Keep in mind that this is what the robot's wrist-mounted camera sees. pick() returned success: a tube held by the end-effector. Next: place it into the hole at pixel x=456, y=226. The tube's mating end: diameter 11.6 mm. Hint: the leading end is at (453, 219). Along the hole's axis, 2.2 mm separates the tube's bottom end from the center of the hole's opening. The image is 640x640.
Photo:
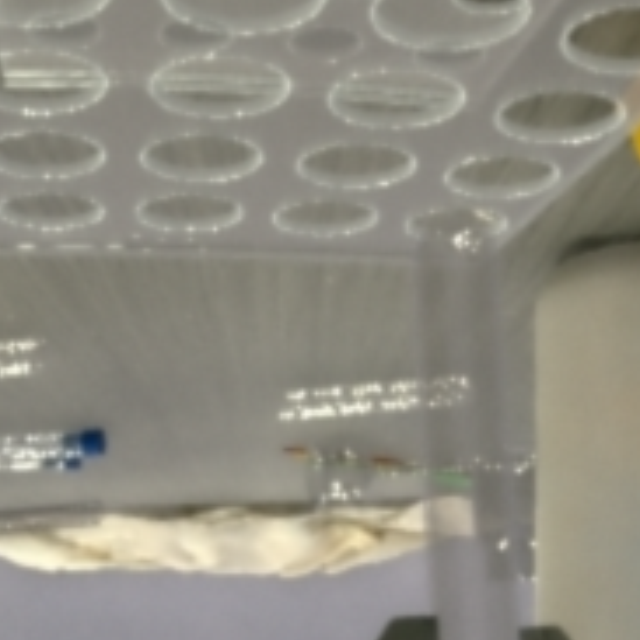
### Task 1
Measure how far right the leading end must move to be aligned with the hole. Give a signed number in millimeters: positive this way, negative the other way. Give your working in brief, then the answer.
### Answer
Leading end at (453, 219), hole at (456, 226)
Gap along the axis ≈ 2.2 mm
Pushed straight in, it lands at (452, 204)
Its miss has a component of 3.0 px left
Scale that way ≈ 7.34 px/mm
Offset = 3.0 / 7.34 = 0.4 mm
So: +0.4
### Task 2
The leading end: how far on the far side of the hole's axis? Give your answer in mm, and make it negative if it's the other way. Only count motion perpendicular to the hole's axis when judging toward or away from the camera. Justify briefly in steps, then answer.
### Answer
Leading end at (453, 219), hole at (456, 226)
Gap along the axis ≈ 2.2 mm
Pushed straight in, it lands at (452, 204)
Its miss has a component of 22.6 px toward the camera
Scale that way ≈ 2.44 px/mm
Offset = 22.6 / 2.44 = 9.3 mm
So: -9.3
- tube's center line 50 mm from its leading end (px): (473, 598)
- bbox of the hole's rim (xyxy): [408, 210, 505, 242]
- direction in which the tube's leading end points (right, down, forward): [-0.05, -1.00, -0.05]
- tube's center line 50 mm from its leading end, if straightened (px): (468, 600)
